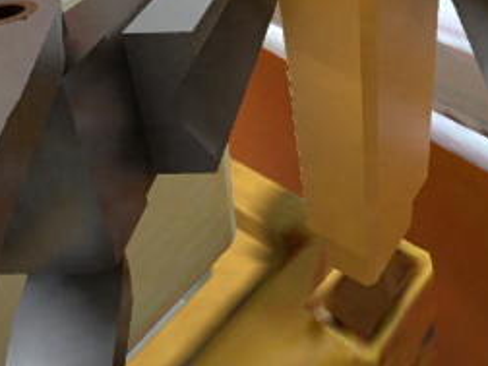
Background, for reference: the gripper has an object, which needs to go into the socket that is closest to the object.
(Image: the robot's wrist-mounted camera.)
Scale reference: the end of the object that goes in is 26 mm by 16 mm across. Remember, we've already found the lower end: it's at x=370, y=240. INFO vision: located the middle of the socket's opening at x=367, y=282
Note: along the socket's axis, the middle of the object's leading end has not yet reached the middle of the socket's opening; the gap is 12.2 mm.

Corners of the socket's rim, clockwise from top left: x=371, y=236, x=416, y=261, x=363, y=336, x=317, y=304
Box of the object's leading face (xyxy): [323, 199, 413, 288]
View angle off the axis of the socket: 33 degrees
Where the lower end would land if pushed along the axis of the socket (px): x=375, y=264
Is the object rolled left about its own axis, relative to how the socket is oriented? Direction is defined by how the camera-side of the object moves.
No
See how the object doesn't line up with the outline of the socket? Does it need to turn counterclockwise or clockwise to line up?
clockwise
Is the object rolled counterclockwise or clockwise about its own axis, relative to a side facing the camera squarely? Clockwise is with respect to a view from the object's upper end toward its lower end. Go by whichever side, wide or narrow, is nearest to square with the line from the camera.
Clockwise
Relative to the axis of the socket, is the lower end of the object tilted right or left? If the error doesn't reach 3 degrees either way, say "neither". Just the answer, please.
Left
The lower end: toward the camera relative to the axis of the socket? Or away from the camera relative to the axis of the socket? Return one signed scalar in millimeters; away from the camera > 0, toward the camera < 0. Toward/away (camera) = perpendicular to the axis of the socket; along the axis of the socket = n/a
5.2
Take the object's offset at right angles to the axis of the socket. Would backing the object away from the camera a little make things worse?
Yes
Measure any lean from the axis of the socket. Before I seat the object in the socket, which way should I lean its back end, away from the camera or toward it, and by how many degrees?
Away from the camera, by 2 degrees.
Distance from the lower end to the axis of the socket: 6.3 mm
